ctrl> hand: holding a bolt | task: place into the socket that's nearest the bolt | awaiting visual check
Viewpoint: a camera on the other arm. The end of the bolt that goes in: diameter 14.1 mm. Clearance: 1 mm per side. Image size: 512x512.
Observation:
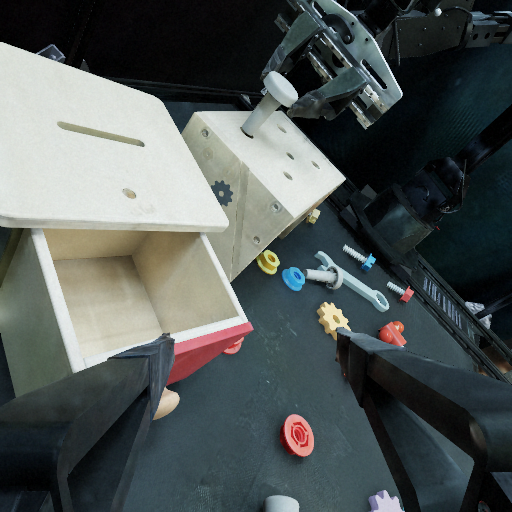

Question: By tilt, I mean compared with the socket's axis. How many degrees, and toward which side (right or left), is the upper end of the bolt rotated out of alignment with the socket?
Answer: 2° to the right

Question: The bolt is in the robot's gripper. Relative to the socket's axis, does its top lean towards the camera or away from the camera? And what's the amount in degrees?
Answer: 4 degrees towards

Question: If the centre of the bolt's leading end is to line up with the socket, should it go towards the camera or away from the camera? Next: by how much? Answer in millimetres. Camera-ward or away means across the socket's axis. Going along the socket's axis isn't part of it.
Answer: Unclear from this view: somewhere between 3 mm towards and 9 mm away. I'd look again from closer, or from another side.

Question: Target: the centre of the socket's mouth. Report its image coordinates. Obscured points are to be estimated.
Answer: (246, 132)

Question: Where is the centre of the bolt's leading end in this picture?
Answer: (247, 130)

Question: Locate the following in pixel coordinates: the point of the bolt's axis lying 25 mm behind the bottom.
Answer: (263, 111)

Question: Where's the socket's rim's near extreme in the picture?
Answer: (245, 135)

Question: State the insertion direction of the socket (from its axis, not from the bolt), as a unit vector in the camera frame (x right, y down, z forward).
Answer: [-0.60, 0.59, 0.54]

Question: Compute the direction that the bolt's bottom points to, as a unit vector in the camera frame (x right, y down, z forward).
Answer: [-0.61, 0.52, 0.59]

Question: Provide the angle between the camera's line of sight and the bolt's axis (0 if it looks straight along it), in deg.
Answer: 67

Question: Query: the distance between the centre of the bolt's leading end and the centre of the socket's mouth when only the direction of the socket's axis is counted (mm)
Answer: 3

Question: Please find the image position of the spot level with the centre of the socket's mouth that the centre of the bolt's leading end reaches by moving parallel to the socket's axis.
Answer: (245, 132)

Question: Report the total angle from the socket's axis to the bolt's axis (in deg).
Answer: 5
